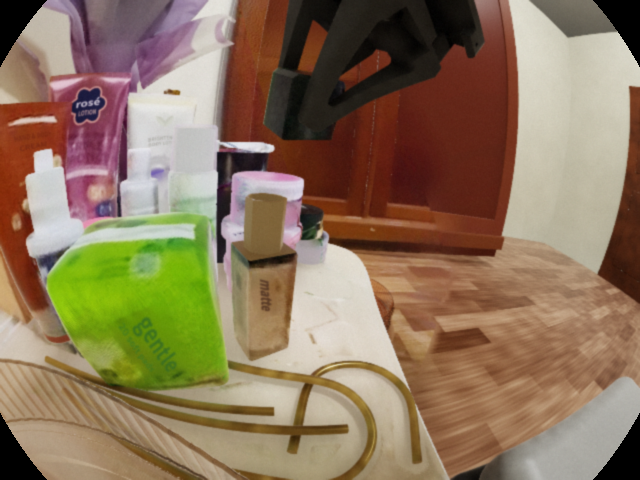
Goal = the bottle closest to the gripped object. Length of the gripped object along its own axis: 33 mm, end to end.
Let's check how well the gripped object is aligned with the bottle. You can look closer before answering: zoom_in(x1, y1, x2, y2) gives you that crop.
zoom_in(200, 40, 400, 240)
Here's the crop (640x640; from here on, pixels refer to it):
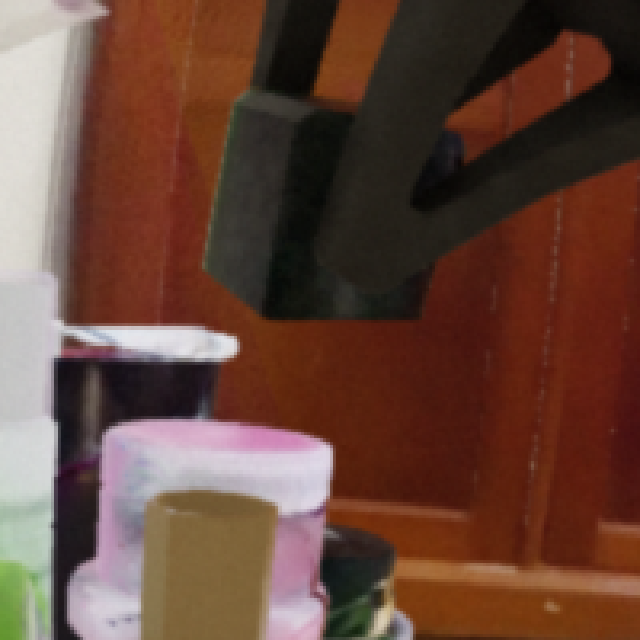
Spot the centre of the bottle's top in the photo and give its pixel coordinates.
[213, 503]
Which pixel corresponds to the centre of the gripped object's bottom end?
[310, 291]
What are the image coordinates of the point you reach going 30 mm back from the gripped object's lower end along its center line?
[349, 126]
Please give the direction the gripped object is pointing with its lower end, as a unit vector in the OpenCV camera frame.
[-0.24, 0.73, 0.64]
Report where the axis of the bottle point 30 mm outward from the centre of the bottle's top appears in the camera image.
[230, 330]
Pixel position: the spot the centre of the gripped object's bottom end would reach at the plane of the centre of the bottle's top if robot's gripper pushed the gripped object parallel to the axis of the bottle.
[285, 502]
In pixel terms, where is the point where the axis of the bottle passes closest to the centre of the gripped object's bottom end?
[236, 281]
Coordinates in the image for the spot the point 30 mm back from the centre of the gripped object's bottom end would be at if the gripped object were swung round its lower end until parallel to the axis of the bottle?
[333, 129]
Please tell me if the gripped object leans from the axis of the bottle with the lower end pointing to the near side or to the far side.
Far side
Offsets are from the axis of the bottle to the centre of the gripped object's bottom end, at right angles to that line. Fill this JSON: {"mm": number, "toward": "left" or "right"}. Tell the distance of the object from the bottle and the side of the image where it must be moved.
{"mm": 12.8, "toward": "left"}
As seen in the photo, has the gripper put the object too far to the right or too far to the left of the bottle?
It has put it too far to the right.
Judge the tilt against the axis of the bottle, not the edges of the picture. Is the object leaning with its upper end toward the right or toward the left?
Its upper end is leaning toward the right.
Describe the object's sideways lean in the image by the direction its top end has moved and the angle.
Right, 4°
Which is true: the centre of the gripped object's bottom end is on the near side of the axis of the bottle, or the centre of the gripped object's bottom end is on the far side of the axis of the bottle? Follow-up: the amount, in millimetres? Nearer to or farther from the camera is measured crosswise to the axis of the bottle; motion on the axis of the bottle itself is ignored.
Unclear from this view: somewhere between 1.0 mm to the near side and 10.0 mm to the far side. A closer look or another angle would help.
